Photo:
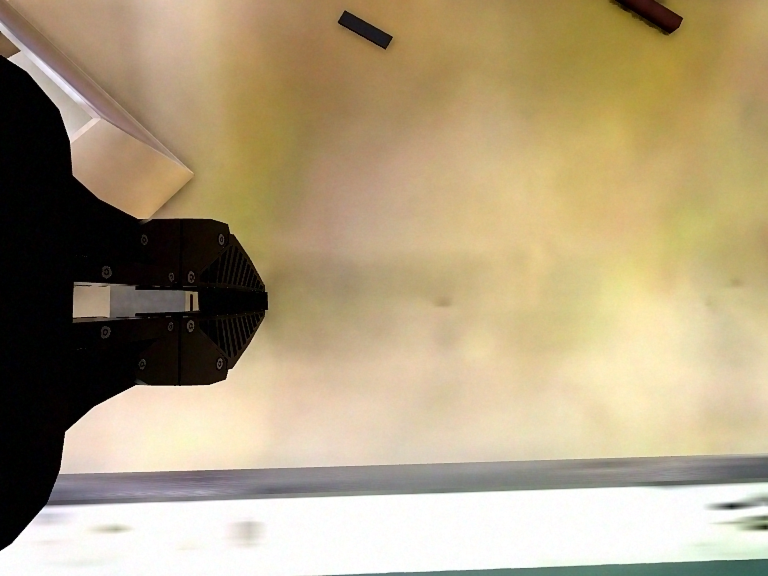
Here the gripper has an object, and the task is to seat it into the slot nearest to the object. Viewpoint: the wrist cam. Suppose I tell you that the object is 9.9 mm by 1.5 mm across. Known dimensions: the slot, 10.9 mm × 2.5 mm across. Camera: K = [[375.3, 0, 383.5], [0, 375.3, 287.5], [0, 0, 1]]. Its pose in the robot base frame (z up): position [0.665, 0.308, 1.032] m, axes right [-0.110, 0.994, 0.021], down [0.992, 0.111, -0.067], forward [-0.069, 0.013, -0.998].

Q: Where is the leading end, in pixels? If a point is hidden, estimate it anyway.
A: (198, 300)
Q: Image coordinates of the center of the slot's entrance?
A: (191, 305)
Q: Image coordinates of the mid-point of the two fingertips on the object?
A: (240, 301)
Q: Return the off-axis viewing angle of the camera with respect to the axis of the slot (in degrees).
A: 64°
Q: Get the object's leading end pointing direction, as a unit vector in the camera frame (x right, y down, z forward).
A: [-1.00, 0.00, -0.01]
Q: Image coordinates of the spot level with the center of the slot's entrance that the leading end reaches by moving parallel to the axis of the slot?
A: (189, 301)
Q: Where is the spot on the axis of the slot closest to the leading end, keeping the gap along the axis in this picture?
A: (200, 305)
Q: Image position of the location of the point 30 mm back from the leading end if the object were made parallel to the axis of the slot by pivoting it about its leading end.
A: (253, 299)
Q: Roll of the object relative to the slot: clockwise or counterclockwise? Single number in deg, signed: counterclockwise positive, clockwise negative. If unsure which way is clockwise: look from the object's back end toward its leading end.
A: 11
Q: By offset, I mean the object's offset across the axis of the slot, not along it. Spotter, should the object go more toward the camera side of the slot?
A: No
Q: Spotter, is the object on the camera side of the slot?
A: Yes
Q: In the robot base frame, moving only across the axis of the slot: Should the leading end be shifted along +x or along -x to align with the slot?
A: +x
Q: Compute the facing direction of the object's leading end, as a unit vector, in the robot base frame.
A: [0.11, -0.99, -0.01]
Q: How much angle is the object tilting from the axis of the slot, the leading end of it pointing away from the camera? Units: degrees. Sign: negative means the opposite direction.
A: 1
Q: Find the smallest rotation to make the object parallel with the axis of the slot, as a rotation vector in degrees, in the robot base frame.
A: [-1, 0, 1]
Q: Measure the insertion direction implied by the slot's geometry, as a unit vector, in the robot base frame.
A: [0.13, -0.99, 0.00]
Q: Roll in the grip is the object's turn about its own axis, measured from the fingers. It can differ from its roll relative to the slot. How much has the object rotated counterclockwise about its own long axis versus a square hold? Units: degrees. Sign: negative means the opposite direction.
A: 9
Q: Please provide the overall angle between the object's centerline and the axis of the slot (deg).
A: 1°
